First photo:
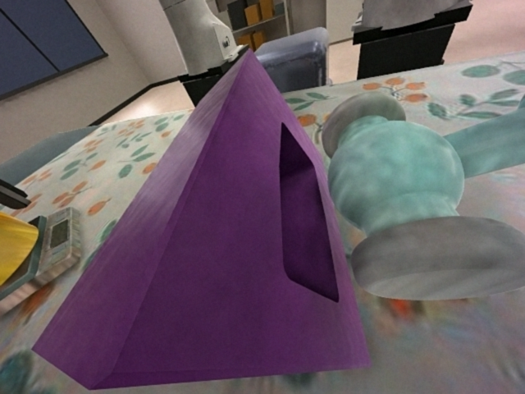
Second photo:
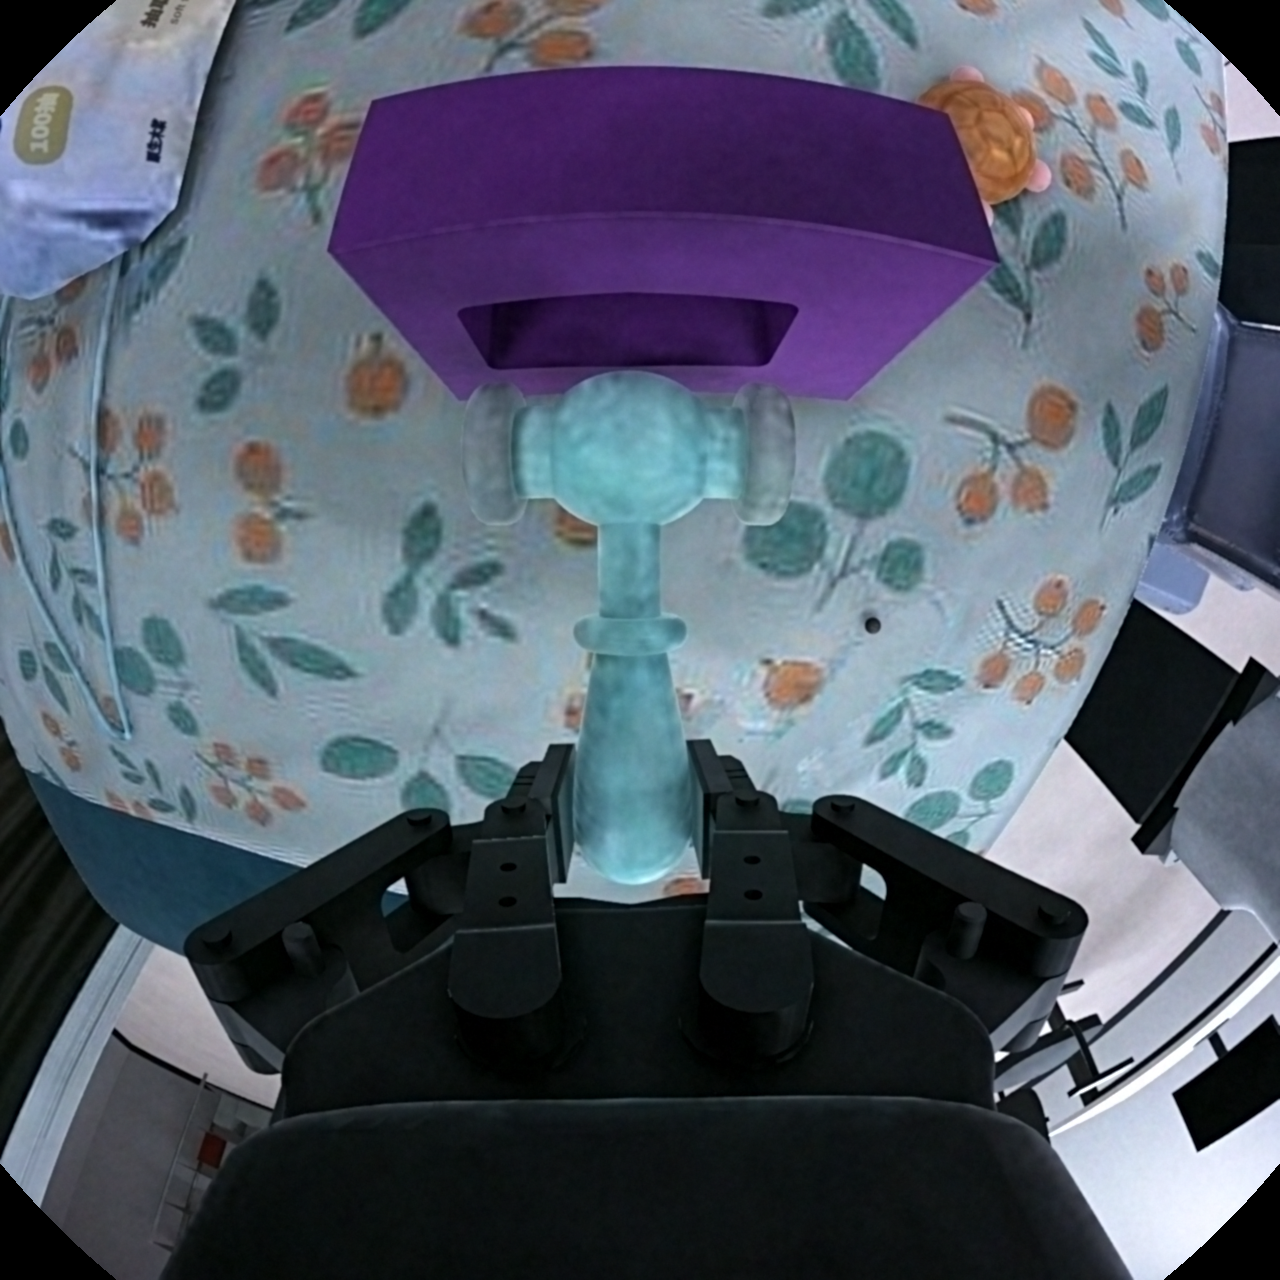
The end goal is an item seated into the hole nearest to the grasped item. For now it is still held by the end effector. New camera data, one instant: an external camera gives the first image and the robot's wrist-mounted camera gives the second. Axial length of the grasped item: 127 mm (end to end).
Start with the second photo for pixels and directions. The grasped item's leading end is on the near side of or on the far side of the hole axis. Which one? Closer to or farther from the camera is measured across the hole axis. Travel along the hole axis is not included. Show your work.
The second photo: leading end at (628, 374), hole at (628, 334)
The first photo: leading end at (330, 195), hole at (305, 195)
Let g be the gap along the axis, d the offset away from the second photo's camera, and s the offset to the right in the second photo
s ≈ 0.1 mm
In the second photo it looks 9.9 mm out along the axis: 0.89 g + 0.46 d = 9.9
In the first photo it looks 3.8 mm across the axis (down is positive): 0.68 d - 0.74 s = 3.8
Solving: g = 8.2 mm, d = 5.7 mm
Answer: Far side
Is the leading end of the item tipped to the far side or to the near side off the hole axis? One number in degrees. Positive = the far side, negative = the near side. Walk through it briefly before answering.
If it were straight, the item would be seen about 67° from end-on
It's seen about 72° from end-on
Its back end leans 72 - 67 = 5° to the far side, so its leading end points to the near side
Answer: -5
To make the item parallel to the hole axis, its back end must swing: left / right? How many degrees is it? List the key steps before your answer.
Leading end at (628, 374)
50 mm back along its center line: (629, 584)
If it were straight, that would be at (631, 584)
The difference has a component of 2.1 px left
At about 4.39 px/mm, that's 2.1 / 4.39 = 0.5 mm
Its back end leans asin(0.5 / 50) = 1° that way, so its leading end points right
Answer: Right, 1 degree
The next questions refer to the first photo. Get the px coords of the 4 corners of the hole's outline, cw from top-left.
(279, 116), (315, 166), (342, 305), (279, 274)
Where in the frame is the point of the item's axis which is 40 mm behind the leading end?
(463, 155)
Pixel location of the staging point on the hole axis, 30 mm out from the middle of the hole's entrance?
(388, 161)
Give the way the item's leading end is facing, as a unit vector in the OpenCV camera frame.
[-0.83, 0.31, 0.46]
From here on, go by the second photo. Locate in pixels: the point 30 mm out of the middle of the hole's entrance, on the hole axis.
(629, 455)
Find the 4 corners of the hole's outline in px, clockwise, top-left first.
(450, 305), (805, 300), (765, 369), (492, 373)
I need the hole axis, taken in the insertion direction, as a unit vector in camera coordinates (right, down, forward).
[-0.01, -1.00, -0.06]
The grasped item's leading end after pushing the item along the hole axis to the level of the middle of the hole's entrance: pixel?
(628, 344)
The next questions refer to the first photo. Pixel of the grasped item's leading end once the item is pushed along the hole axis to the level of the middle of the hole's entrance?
(312, 202)
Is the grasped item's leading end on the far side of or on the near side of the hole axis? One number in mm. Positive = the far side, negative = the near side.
+4.4
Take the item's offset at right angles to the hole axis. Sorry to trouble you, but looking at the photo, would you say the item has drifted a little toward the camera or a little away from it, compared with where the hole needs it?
away
